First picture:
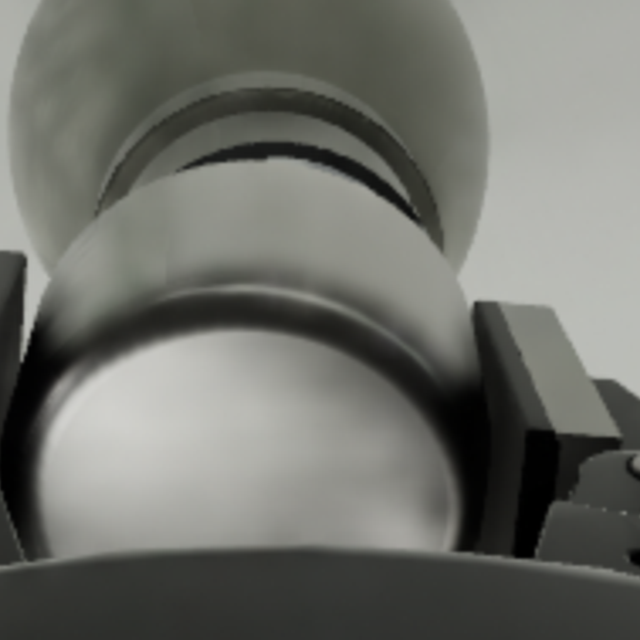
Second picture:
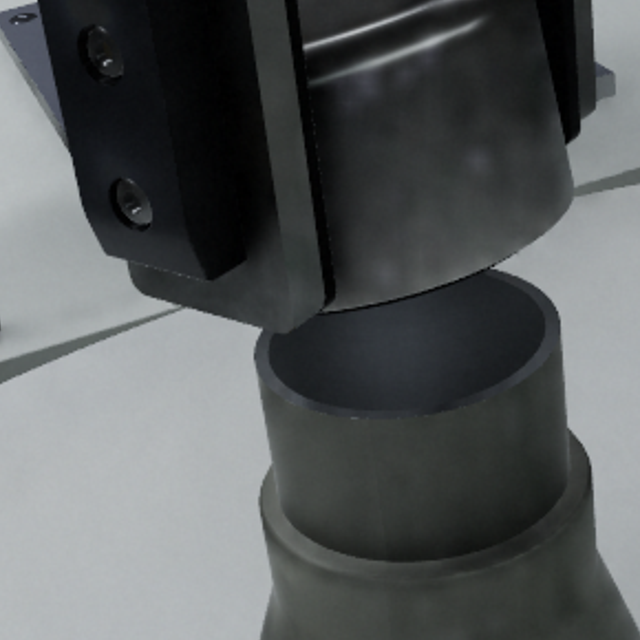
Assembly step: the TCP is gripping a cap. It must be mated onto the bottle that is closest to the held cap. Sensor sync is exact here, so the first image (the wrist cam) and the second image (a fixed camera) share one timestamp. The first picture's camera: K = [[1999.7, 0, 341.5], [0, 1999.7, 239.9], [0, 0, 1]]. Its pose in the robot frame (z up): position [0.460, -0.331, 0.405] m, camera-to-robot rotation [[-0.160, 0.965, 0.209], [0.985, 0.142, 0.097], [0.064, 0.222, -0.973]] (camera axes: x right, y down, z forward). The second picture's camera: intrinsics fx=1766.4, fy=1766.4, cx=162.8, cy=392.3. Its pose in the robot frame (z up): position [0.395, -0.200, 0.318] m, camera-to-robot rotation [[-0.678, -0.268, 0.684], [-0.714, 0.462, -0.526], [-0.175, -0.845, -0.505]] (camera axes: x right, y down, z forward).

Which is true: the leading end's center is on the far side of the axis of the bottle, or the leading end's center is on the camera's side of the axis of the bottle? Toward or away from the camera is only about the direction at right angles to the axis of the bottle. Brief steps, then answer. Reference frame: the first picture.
The first picture: leading end at [255, 360], bottle at [273, 310]
The second picture: leading end at [387, 245], bottle at [404, 334]
Let g be the gap along the axis, d the offset away from the first picture's camera, and s the offset to the right in the first picture
s ≈ -2.1 mm
In the first picture it looks 4.2 mm out along the axis: 0.26 g + 0.97 d + 0.02 s = 4.2
In the second picture it looks 9.4 mm out along the axis: 0.87 g + 0.24 d - 0.43 s = 9.4
Solving: g = 9.2 mm, d = 1.9 mm
Answer: Far side

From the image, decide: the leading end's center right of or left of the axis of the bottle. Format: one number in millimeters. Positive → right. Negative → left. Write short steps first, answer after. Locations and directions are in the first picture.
Leading end at [255, 360], bottle at [273, 310]
Gap along the axis ≈ 9.2 mm
Pushed straight on, it lands at [253, 332]
Its miss has a component of 22.9 px left
Scale that way ≈ 10.73 px/mm
Offset = 22.9 / 10.73 = 2.1 mm
Answer: -2.1

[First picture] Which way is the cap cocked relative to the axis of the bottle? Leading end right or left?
Right

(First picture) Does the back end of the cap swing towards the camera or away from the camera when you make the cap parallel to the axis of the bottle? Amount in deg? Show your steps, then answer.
If it were straight, the cap would be seen about 16° from end-on
It's seen about 27° from end-on
Its back end leans 27 - 16 = 11° away from the camera, so its leading end points towards the camera
Answer: 11° towards

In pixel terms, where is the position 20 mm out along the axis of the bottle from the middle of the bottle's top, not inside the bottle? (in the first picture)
[281, 371]

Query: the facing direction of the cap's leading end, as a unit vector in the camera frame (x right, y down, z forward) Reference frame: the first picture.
[-0.02, -0.39, 0.92]

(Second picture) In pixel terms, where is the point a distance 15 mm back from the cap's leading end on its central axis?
[351, 108]

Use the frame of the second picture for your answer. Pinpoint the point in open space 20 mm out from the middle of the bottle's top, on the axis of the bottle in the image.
[383, 161]

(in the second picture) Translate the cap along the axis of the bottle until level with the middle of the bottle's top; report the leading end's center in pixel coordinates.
[396, 322]
